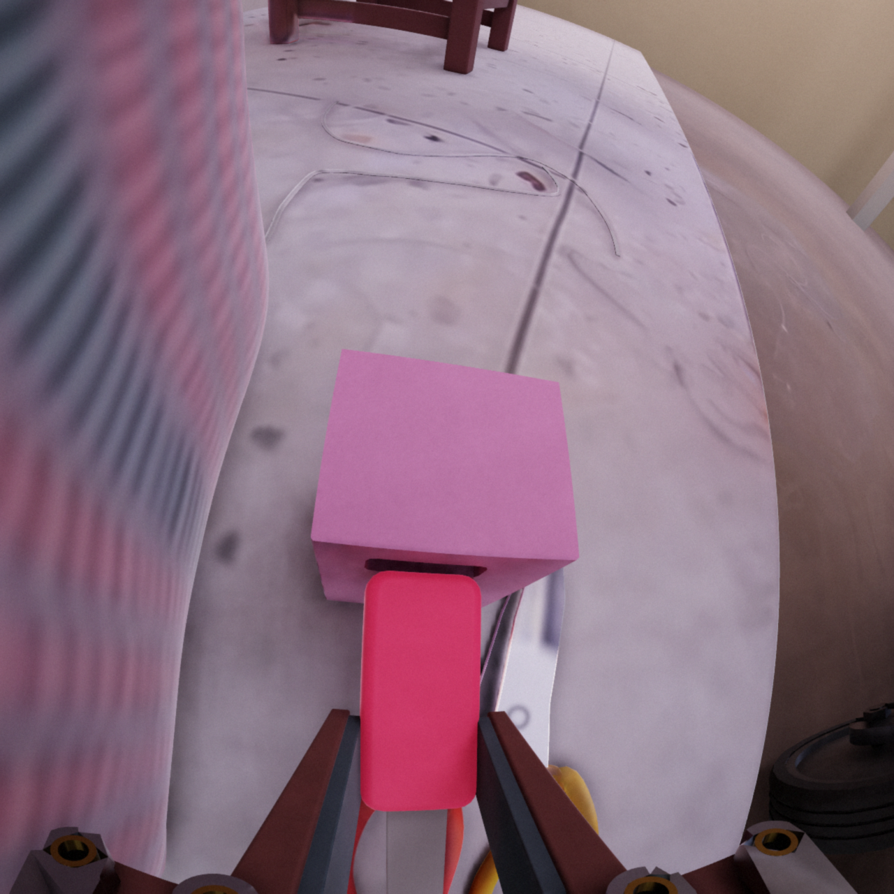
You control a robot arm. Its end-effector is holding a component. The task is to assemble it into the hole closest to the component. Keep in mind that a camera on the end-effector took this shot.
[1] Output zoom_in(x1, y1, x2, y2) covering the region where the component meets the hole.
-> zoom_in(100, 354, 640, 894)
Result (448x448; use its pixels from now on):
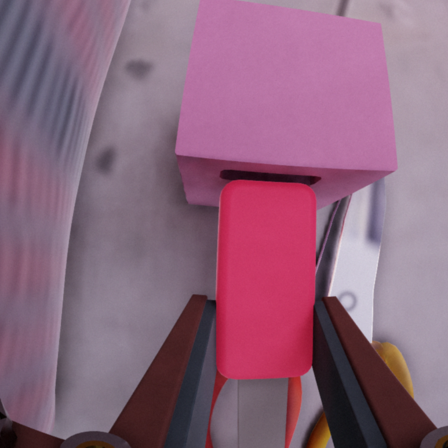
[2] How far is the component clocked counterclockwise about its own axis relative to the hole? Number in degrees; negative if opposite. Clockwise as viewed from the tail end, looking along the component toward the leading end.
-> -1
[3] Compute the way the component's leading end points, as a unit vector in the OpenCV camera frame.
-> [0.02, -0.92, 0.38]
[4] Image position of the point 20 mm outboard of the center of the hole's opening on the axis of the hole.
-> (267, 246)
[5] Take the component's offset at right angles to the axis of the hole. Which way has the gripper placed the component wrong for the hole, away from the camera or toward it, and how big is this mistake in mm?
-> Toward the camera, 2.3 mm.
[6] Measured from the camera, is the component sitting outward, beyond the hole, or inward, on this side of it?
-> Inward
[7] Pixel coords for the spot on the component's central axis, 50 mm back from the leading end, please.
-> (263, 350)
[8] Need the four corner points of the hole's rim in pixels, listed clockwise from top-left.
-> (221, 168), (324, 176), (311, 185), (218, 179)
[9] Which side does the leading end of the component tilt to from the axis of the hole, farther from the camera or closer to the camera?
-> Closer
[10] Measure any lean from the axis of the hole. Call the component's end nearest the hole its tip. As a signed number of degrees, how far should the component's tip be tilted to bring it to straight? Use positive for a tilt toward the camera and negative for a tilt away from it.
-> -6°
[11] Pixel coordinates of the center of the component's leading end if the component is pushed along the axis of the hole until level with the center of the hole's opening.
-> (268, 176)
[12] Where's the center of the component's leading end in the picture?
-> (268, 182)
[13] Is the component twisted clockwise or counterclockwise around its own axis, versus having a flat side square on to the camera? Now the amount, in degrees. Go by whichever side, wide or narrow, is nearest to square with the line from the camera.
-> Clockwise, 11°
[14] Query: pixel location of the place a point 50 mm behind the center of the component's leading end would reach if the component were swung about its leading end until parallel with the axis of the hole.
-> (263, 356)
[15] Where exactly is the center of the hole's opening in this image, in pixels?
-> (269, 178)
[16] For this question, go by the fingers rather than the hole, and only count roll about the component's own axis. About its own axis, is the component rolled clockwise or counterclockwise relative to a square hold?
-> Clockwise
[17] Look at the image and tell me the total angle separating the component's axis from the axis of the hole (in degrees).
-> 6°
